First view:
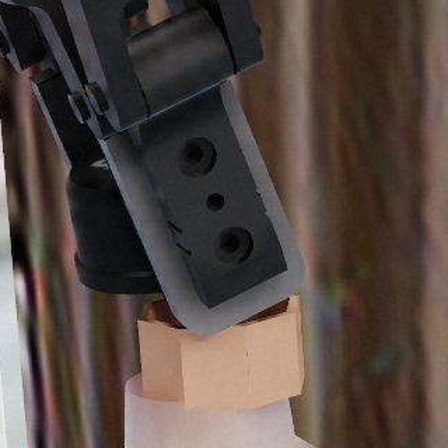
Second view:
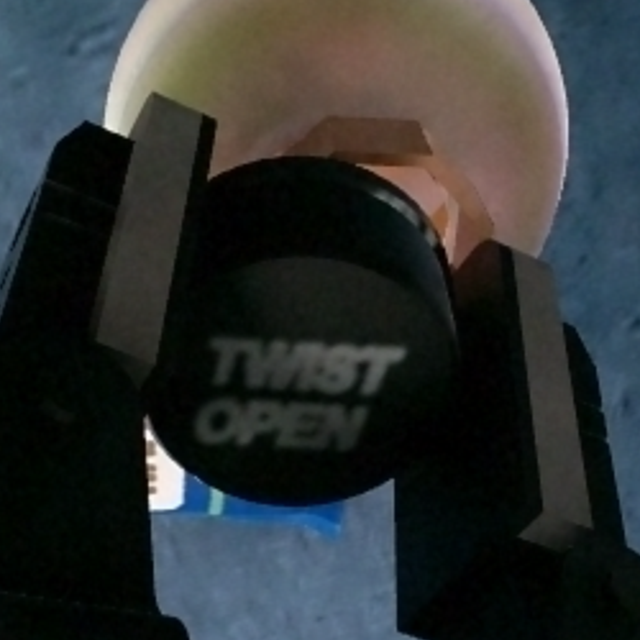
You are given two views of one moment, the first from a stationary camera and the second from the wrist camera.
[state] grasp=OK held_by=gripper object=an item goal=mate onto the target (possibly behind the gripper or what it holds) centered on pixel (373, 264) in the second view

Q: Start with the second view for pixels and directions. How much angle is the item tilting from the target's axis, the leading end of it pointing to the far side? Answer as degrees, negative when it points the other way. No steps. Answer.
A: -9
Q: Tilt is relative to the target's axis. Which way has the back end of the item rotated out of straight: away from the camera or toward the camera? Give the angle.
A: Away from the camera, 9°
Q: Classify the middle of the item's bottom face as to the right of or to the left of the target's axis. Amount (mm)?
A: left, 9 mm
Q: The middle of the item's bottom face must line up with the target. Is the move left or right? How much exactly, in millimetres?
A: right, 9 mm
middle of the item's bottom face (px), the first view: [175, 256]
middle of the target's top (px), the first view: [218, 307]
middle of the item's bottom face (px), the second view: [294, 296]
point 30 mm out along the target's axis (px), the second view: [406, 389]
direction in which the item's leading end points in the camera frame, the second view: [-0.02, -0.55, 0.83]
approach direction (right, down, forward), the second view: [-0.02, -0.42, 0.91]
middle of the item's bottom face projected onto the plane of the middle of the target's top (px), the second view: [291, 270]
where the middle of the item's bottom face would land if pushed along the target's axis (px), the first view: [178, 301]
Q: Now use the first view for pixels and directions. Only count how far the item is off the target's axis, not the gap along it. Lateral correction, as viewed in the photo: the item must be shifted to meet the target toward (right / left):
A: Right
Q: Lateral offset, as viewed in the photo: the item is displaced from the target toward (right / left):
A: Left
